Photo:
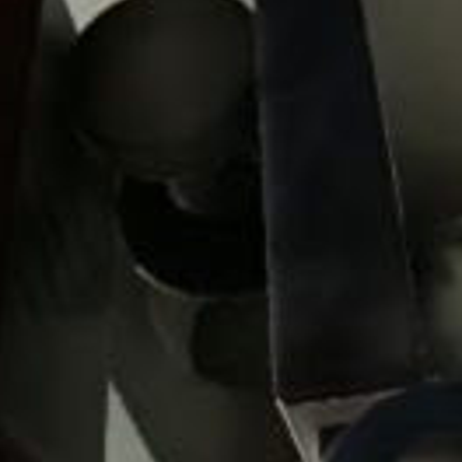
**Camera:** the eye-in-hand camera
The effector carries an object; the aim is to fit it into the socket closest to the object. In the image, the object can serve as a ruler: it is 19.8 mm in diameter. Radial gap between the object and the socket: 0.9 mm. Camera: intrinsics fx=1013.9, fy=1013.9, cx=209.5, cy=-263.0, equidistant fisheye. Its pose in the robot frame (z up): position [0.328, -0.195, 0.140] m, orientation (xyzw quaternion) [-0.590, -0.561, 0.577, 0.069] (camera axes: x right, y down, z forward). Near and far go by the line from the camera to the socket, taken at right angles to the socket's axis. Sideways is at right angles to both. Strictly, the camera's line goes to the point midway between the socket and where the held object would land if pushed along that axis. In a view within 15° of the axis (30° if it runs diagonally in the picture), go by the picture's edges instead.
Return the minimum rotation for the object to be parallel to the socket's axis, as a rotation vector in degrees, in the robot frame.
[0, 1, 0]
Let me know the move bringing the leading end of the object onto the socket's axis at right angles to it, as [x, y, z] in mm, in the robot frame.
[5.1, 3.8, -1.6]
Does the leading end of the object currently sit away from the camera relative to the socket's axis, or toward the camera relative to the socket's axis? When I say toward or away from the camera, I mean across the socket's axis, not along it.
away
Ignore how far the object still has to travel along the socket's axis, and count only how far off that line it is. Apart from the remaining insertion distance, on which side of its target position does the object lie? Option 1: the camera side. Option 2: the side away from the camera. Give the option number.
2
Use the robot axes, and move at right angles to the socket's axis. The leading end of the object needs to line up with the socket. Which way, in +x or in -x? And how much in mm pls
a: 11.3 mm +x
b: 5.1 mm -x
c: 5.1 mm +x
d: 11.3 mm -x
c
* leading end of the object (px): [230, 206]
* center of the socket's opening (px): [266, 275]
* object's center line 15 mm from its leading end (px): [184, 111]
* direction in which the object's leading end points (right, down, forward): [0.25, 0.82, 0.52]
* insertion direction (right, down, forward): [0.26, 0.81, 0.52]
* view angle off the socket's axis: 29°
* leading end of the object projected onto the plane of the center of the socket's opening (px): [237, 221]
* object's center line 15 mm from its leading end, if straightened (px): [182, 113]
